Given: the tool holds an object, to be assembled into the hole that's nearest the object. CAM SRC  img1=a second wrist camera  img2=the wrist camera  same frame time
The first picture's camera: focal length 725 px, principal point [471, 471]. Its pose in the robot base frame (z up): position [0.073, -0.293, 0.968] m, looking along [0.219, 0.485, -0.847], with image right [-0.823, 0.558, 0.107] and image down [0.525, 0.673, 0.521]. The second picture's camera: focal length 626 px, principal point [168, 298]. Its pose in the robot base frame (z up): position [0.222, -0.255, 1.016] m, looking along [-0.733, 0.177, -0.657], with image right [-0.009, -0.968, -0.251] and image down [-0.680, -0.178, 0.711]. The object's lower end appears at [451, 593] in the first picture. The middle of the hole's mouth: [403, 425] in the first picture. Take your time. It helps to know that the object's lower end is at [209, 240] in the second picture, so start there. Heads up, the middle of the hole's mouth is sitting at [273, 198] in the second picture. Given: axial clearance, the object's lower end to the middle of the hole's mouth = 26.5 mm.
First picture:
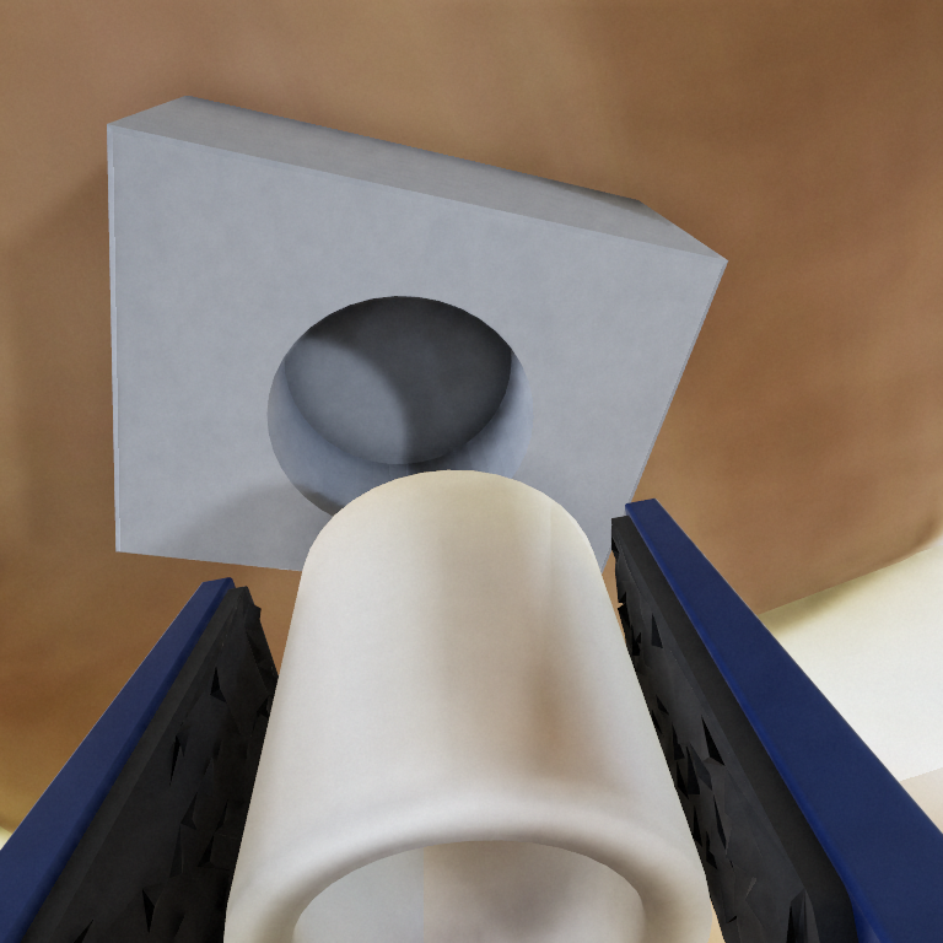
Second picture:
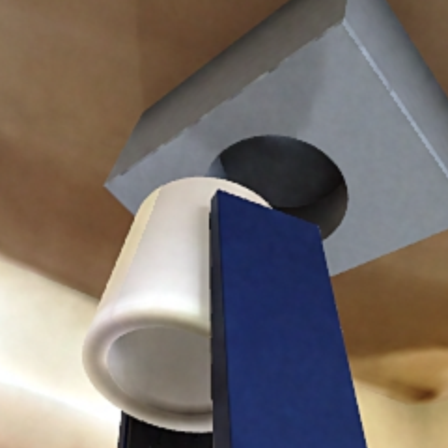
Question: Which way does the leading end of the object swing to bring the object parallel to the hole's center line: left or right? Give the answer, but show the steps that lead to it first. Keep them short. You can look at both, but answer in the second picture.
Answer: Leading end at [209, 240]
30 mm back along its center line: [187, 319]
If it were straight, that would be at [183, 321]
The difference has a component of 3.9 px right
At about 4.15 px/mm, that's 3.9 / 4.15 = 0.9 mm
Its rear end leans asin(0.9 / 30) = 2° that way, so its leading end points left
Final answer: right
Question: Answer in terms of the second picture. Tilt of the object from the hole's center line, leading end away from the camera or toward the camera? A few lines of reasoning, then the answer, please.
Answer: If it were straight, the object would be seen about 43° from end-on
It's seen about 41° from end-on
Its rear end leans 43 - 41 = 2° toward the camera, so its leading end points away from the camera
Final answer: away
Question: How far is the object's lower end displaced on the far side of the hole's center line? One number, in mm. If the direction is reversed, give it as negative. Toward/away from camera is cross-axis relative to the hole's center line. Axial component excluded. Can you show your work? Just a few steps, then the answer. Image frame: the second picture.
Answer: The second picture: leading end at [209, 240], hole at [273, 198]
The first picture: leading end at [451, 593], hole at [403, 425]
Let g be the gap along the axis, d the offset away from the second picture's camera, and s the offset to the right in the second picture
s ≈ -14.5 mm
In the second picture it looks 14.5 mm out along the axis: 0.61 g + 0.79 d + 0.05 s = 14.5
In the first picture it looks 24.4 mm out along the axis: 0.47 g - 0.4 d - 0.79 s = 24.4
Solving: g = 26.5 mm, d = -1.2 mm
Final answer: -1.2
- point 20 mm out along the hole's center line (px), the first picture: [407, 491]
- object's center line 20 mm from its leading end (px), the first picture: [457, 703]
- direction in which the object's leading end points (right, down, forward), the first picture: [-0.06, -0.51, 0.86]
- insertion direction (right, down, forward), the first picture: [-0.11, -0.52, 0.85]
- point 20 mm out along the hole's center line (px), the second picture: [263, 241]
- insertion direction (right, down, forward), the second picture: [0.25, -0.71, 0.66]
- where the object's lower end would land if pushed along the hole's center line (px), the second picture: [227, 183]
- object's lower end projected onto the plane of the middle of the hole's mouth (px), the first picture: [438, 492]
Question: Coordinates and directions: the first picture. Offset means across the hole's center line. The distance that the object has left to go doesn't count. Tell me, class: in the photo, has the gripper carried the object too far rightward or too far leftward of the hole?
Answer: It has carried it too far rightward.
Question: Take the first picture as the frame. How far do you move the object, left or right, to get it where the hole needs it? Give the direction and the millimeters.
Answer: 4.8 mm left
